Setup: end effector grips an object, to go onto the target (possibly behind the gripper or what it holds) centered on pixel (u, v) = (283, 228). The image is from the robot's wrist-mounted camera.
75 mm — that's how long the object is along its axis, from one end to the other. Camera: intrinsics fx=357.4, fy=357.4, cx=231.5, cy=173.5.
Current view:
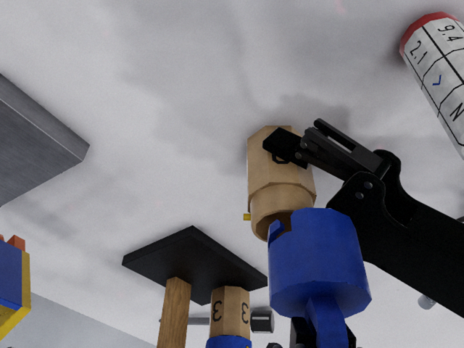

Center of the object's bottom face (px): [310, 232]
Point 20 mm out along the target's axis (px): [286, 258]
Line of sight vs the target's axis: 56 deg
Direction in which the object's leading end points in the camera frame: [0.04, -0.74, 0.68]

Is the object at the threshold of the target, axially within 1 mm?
No
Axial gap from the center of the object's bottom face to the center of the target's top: 7 mm
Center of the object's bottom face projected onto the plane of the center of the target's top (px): [308, 222]

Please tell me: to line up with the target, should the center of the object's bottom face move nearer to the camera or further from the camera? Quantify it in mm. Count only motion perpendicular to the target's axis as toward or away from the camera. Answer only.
Further, 4 mm

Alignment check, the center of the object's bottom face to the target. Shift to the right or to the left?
Left

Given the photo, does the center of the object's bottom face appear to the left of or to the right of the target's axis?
Right
